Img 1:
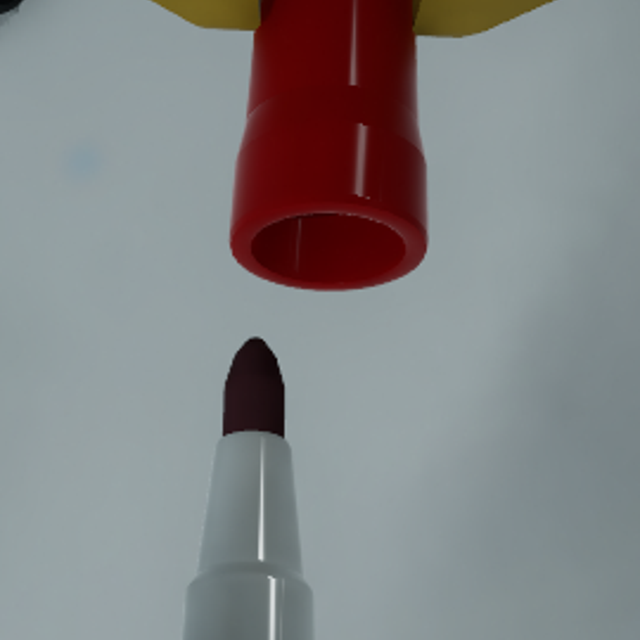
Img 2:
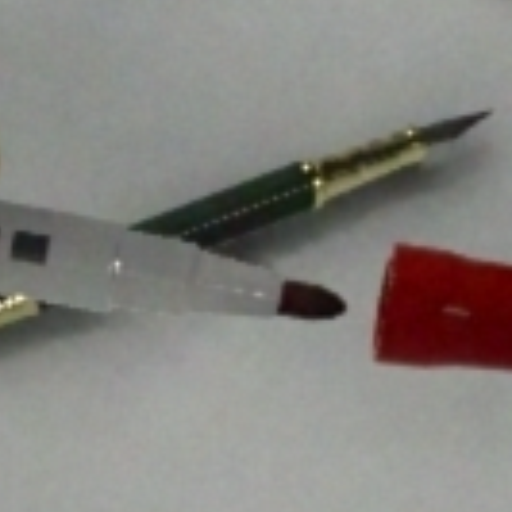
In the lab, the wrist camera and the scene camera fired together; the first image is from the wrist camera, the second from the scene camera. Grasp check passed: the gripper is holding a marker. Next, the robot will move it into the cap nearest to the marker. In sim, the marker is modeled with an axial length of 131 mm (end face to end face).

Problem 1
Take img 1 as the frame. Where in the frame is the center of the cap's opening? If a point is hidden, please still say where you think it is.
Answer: [328, 251]

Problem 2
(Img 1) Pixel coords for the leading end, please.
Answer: [255, 340]

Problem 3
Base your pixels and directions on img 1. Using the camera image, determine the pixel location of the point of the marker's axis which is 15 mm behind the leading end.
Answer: [251, 527]

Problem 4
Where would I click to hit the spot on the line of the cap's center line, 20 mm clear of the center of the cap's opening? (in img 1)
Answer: [317, 528]

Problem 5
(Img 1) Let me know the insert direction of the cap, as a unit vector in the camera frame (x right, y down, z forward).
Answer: [0.04, -0.98, 0.19]

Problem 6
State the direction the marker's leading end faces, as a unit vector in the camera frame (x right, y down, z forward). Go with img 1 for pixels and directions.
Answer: [0.02, -0.96, 0.28]

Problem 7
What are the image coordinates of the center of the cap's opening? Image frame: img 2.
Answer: [382, 303]

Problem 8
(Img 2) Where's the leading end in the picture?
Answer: [346, 308]

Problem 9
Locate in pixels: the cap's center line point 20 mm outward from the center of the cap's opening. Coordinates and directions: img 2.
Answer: [209, 281]

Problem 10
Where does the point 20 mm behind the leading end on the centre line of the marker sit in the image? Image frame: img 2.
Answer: [188, 280]

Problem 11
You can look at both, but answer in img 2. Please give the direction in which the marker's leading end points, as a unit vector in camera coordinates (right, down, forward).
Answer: [0.98, 0.19, -0.07]

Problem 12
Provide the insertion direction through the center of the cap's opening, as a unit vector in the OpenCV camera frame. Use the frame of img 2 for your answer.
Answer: [0.97, 0.16, -0.17]

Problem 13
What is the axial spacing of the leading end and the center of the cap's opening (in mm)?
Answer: 3.5 mm

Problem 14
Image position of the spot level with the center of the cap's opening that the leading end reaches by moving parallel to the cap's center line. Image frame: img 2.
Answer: [375, 312]

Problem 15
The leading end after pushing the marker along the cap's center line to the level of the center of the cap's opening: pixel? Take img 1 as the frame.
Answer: [257, 296]

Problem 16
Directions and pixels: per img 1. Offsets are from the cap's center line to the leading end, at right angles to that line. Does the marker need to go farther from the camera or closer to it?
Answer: Closer to the camera, by 8.0 mm.

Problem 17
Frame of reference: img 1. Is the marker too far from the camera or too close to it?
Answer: Too far from the camera, by 8.0 mm.

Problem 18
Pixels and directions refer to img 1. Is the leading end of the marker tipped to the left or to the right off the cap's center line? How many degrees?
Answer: left, 1°

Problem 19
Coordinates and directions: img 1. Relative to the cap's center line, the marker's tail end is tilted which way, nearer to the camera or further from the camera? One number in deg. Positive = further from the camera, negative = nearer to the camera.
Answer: -6

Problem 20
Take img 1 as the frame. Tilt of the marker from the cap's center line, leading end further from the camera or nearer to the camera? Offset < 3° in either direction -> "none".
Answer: further

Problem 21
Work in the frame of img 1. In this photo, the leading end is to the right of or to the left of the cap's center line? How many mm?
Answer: left, 5.0 mm

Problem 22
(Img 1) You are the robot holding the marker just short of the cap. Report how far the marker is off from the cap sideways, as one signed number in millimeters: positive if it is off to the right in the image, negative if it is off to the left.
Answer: -5.0 mm

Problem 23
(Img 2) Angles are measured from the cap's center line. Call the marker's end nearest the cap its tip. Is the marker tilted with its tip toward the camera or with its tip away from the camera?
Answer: It's tilted 5° with its tip away from the camera.
